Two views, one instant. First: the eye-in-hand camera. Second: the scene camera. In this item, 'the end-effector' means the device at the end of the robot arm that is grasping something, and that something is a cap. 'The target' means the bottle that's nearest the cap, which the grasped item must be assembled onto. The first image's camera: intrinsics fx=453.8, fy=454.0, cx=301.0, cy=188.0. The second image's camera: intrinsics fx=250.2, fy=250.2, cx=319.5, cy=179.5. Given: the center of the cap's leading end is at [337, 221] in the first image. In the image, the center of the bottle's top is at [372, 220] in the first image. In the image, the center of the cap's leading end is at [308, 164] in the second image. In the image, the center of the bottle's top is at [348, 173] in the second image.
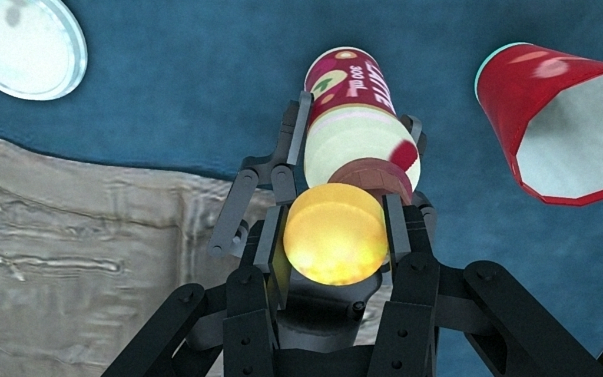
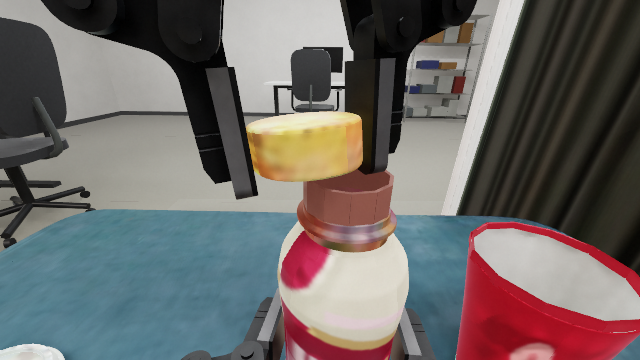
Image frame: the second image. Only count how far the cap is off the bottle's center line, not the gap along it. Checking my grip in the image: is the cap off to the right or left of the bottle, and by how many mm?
Left, 15 mm
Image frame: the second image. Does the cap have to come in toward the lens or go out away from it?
out
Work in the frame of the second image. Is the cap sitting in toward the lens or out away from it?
in
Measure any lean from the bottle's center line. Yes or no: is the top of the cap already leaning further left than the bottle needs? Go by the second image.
yes
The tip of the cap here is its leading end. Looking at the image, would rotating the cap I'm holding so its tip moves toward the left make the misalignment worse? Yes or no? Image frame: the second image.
No
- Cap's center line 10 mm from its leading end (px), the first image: [336, 237]
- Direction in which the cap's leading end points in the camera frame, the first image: [0.09, -0.52, 0.85]
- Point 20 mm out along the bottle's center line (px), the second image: [351, 118]
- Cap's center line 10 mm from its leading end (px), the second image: [306, 137]
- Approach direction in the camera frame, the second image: [-0.01, 0.92, 0.40]
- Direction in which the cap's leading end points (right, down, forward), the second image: [0.07, 0.92, 0.40]
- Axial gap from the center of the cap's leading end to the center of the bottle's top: 4 mm
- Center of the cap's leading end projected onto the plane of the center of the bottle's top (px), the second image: [308, 173]
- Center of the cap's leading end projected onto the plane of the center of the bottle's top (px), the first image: [336, 216]
